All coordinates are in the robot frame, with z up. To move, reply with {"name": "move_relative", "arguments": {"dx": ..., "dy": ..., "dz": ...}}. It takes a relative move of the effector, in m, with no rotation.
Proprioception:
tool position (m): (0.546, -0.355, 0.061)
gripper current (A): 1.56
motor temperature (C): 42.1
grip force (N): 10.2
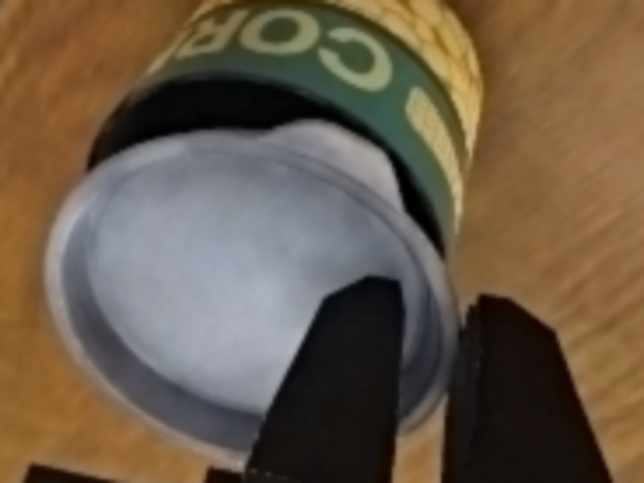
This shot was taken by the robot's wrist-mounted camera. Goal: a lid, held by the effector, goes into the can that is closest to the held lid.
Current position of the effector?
(0.546, -0.355, 0.061)
